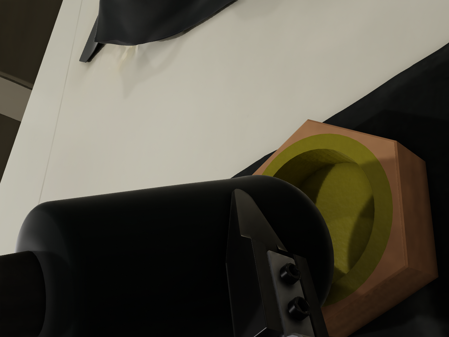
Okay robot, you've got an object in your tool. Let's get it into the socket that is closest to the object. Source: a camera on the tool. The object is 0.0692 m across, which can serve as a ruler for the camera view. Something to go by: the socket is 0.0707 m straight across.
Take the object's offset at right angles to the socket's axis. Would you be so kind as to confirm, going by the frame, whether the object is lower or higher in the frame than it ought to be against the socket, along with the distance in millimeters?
Lower, 21.0 mm

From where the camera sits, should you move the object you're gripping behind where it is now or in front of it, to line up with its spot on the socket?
Behind

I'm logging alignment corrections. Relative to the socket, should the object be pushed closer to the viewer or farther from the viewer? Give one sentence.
It should be pushed farther from the viewer.

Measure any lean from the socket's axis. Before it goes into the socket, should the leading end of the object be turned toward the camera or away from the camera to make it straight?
toward

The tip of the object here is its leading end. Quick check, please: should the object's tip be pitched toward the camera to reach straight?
Yes

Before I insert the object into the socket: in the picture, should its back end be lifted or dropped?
Lifted
